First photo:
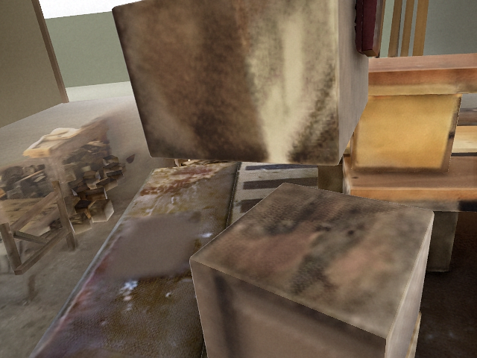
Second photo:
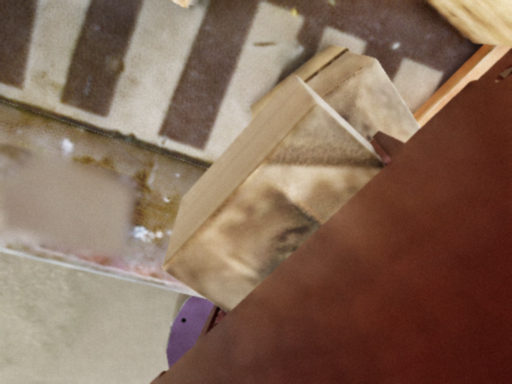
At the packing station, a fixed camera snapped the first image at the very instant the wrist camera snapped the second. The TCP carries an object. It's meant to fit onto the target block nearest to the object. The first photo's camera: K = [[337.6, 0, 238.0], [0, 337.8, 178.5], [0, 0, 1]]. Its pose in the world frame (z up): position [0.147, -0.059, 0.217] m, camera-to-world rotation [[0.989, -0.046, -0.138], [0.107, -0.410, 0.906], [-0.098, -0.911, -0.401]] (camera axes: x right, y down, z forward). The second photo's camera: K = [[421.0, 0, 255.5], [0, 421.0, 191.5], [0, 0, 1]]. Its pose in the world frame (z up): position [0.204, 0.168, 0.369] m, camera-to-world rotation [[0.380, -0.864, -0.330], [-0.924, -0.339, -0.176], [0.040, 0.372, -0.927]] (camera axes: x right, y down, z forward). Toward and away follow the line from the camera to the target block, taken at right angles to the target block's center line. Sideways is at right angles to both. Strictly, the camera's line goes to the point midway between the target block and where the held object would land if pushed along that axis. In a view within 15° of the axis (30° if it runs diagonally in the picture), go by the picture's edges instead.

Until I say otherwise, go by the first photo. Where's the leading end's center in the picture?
(269, 128)
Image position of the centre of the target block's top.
(317, 232)
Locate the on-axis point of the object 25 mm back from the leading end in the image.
(264, 77)
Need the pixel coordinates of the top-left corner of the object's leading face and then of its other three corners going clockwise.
(148, 159), (234, 108), (368, 103), (338, 167)
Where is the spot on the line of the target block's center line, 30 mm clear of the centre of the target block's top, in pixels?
(317, 171)
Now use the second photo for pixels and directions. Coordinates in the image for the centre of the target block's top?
(356, 159)
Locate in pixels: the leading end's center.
(300, 194)
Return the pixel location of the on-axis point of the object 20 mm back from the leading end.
(305, 212)
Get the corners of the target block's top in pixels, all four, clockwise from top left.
(258, 147), (376, 56), (449, 171), (339, 246)
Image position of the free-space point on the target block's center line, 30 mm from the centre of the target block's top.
(370, 176)
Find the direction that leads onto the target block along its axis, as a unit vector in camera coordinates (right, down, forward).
[-0.04, -0.37, 0.93]
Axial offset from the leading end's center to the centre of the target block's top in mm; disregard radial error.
40.2 mm
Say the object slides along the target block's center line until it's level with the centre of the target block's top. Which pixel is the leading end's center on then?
(291, 169)
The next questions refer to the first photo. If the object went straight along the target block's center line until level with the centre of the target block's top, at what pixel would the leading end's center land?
(274, 199)
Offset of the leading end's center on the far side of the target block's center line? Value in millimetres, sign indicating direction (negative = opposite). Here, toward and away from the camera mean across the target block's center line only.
33.8
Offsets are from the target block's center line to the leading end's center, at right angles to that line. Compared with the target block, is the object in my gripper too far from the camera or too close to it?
It's too far from the camera.
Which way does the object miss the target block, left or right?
left
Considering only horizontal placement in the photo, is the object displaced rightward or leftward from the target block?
It's displaced leftward.
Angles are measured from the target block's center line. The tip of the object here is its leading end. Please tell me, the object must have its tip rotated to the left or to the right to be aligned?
To the left.
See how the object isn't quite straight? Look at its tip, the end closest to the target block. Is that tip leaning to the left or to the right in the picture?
Right
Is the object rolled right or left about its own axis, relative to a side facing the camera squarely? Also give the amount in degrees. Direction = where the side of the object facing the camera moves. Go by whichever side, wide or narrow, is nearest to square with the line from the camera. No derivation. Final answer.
22° left
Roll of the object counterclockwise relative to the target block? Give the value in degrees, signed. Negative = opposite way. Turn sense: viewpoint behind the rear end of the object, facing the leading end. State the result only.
11
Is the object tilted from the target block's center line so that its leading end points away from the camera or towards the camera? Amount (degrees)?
1° away
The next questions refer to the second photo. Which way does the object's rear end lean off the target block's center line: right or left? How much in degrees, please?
1° left
